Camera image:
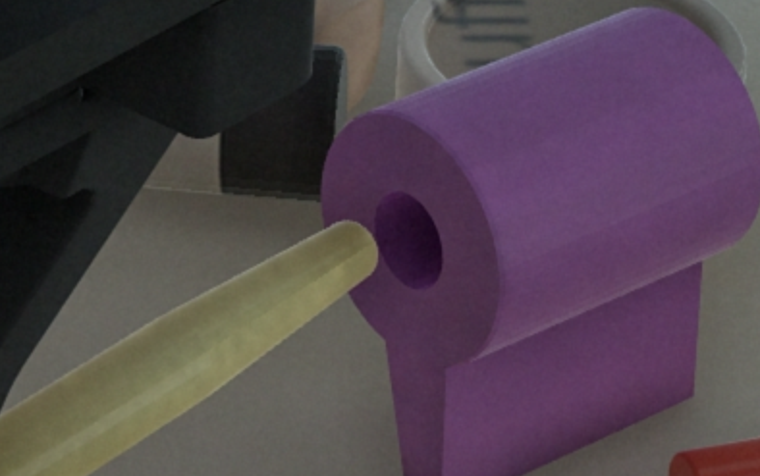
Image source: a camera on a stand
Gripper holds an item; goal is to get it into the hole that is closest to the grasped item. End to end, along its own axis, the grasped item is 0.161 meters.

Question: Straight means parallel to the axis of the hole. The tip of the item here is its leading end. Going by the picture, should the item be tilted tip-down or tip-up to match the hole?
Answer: tip-down

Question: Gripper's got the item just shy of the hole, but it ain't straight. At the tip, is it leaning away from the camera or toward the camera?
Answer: Away

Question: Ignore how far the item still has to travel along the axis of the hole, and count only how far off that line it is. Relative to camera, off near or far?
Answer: Near

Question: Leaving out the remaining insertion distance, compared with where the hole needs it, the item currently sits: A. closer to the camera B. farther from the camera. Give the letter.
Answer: A

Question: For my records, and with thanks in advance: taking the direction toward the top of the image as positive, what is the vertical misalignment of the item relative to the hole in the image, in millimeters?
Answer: +1.8 mm
